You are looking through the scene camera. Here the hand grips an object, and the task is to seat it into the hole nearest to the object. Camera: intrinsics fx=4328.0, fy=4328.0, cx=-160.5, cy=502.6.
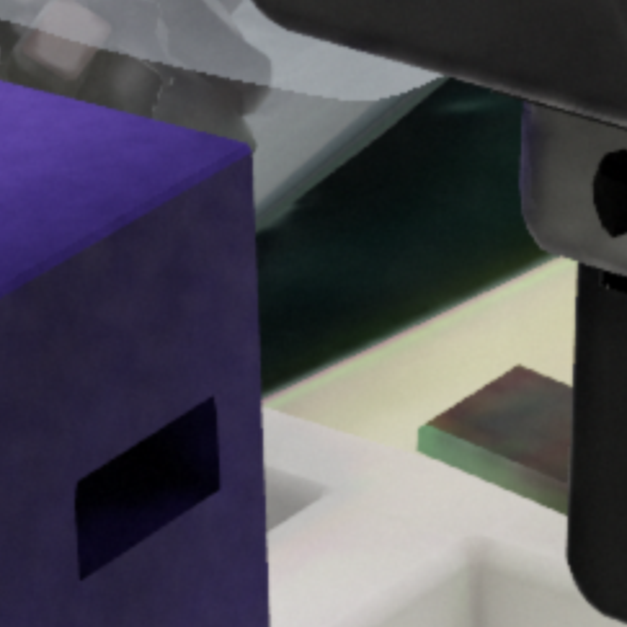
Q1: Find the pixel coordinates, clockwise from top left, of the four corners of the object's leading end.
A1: [418, 423], [516, 361], [514, 389], [416, 451]
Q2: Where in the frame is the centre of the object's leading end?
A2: [466, 405]
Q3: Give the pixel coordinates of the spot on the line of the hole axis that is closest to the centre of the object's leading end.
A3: [453, 583]
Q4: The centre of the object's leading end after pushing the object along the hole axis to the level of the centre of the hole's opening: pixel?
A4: [156, 316]
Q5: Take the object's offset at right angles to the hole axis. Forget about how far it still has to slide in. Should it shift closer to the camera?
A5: No
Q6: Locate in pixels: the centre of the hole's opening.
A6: [148, 486]
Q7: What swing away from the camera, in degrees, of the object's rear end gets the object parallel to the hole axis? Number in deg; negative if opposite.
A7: -1
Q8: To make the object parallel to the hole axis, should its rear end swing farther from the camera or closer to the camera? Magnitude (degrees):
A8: 1 degree closer
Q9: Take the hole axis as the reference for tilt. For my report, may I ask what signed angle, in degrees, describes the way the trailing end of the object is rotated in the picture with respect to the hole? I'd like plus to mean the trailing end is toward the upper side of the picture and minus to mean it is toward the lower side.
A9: -6°
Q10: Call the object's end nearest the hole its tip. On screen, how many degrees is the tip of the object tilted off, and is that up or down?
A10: 6°, up
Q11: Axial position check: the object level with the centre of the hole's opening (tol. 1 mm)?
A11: no
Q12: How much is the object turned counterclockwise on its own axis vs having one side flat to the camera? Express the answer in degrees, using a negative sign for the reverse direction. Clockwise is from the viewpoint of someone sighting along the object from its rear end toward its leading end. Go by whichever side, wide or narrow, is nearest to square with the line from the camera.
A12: +35
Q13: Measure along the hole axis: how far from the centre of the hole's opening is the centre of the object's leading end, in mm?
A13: 23.9 mm
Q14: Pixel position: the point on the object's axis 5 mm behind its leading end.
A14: [533, 433]
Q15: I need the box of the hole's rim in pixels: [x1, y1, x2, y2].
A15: [73, 393, 220, 582]
